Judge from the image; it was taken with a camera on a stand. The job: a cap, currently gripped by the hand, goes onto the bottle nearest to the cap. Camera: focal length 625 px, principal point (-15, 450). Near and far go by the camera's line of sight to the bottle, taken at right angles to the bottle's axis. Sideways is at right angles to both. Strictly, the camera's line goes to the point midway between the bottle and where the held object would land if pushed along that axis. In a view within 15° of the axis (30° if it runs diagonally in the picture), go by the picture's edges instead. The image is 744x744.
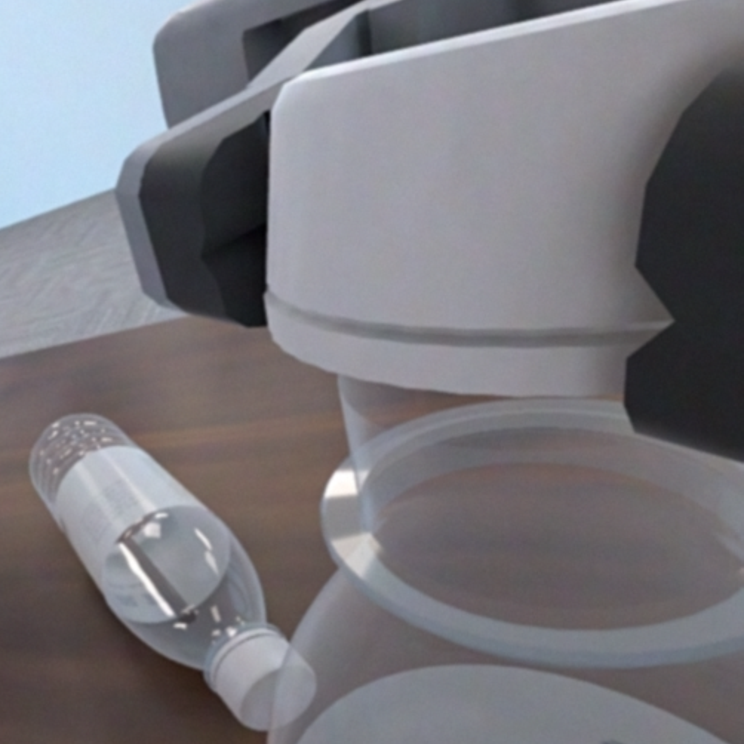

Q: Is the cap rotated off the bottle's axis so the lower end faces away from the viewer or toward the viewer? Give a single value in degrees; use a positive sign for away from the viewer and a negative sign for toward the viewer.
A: -9
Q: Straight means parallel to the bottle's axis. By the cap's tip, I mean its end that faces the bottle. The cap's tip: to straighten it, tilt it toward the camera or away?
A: Away, by 9°.
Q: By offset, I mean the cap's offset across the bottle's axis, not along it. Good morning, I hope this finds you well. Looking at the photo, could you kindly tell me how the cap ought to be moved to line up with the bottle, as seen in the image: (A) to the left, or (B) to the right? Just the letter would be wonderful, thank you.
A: B
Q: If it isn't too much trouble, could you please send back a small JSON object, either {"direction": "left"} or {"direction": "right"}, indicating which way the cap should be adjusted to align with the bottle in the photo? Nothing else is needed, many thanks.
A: {"direction": "right"}
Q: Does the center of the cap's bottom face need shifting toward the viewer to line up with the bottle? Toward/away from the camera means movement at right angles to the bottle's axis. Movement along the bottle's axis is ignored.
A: no
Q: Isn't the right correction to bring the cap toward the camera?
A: No
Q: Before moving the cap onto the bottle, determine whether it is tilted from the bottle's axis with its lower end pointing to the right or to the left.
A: left
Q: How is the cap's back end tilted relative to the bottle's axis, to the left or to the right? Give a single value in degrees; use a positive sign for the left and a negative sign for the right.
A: -8
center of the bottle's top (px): (531, 495)
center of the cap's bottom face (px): (497, 313)
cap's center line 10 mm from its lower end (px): (521, 168)
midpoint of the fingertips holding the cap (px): (337, 285)
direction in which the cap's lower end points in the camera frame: [0.19, 0.88, 0.43]
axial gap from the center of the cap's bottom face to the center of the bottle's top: 19.1 mm
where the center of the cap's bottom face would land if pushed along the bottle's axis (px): (505, 509)
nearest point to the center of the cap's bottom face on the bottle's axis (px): (529, 297)
